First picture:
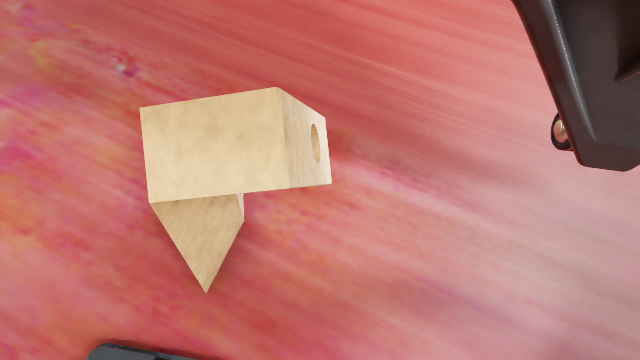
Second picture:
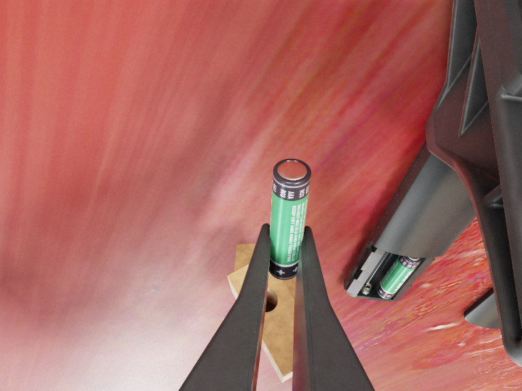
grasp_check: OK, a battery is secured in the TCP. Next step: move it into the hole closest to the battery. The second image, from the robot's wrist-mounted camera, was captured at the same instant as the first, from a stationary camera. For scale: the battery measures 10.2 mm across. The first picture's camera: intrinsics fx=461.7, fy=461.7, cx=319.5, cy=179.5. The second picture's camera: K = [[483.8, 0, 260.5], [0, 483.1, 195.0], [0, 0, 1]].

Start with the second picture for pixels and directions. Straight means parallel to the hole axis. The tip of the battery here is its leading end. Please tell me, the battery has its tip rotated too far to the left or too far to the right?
Too far to the left.
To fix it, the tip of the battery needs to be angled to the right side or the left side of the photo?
It needs to be angled to the right side.
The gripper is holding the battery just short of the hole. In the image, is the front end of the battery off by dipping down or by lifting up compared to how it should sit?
down
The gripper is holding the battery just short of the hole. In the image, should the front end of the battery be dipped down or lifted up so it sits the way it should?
up
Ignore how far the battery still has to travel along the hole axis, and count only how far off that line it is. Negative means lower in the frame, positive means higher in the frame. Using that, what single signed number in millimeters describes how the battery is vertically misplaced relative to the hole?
-3.9 mm
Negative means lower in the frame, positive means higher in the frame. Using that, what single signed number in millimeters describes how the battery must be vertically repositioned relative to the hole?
+3.9 mm
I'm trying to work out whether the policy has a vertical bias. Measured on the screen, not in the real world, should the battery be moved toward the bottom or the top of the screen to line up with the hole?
Top
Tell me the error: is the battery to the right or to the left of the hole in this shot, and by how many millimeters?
To the right, 6.6 millimeters
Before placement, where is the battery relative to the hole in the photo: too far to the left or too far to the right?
It's too far to the right.
